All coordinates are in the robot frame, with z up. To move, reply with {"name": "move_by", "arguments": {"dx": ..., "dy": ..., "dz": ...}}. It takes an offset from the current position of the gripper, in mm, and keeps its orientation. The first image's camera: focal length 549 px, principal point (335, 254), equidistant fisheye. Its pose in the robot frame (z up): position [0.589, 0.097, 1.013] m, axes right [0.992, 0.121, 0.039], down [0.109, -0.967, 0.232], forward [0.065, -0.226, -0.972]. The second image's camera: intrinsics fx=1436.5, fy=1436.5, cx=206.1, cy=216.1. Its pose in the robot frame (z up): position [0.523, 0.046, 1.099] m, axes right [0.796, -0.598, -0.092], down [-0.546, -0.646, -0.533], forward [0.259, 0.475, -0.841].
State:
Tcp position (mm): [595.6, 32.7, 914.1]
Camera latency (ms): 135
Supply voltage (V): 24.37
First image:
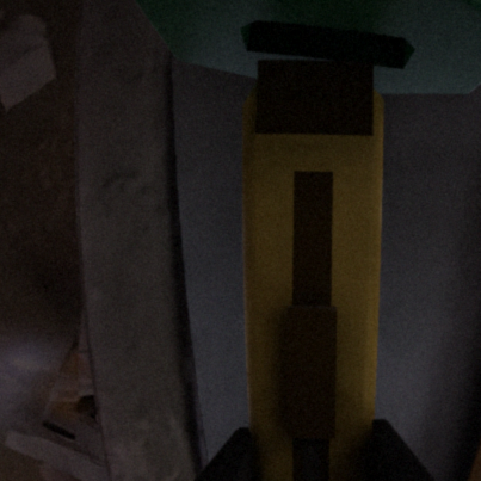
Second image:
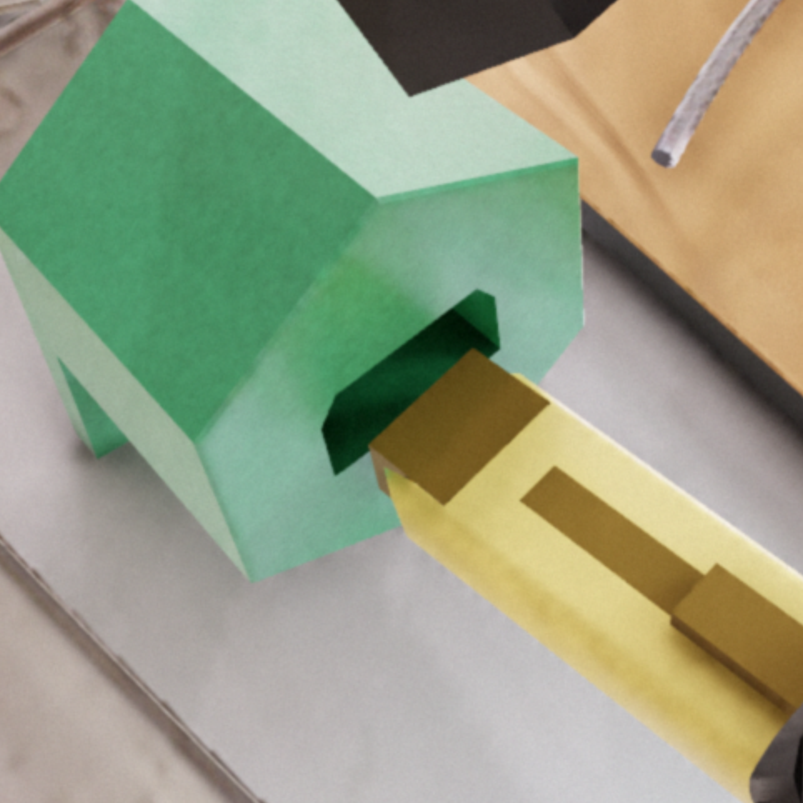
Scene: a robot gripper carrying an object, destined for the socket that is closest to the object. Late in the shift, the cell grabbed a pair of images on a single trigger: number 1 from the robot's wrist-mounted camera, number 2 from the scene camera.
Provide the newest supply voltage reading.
24.37 V
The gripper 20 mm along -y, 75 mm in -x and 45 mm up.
{"name": "move_by", "arguments": {"dx": -75.0, "dy": -20.0, "dz": 45.0}}
